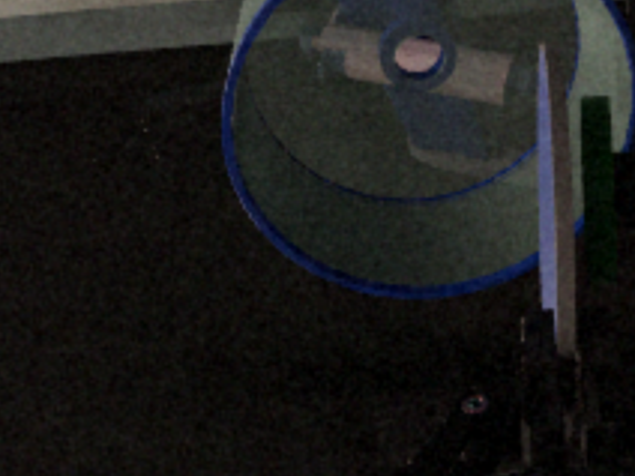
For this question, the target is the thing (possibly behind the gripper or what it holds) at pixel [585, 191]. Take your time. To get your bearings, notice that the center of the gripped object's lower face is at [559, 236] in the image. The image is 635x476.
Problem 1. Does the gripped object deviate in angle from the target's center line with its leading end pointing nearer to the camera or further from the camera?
further
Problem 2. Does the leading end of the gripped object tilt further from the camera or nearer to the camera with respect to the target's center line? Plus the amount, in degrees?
7° further
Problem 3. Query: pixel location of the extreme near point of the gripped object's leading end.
[574, 244]
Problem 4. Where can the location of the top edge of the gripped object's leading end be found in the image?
[553, 46]
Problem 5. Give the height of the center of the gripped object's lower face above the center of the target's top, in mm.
8
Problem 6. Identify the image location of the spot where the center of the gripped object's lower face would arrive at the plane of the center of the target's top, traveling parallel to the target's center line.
[586, 235]
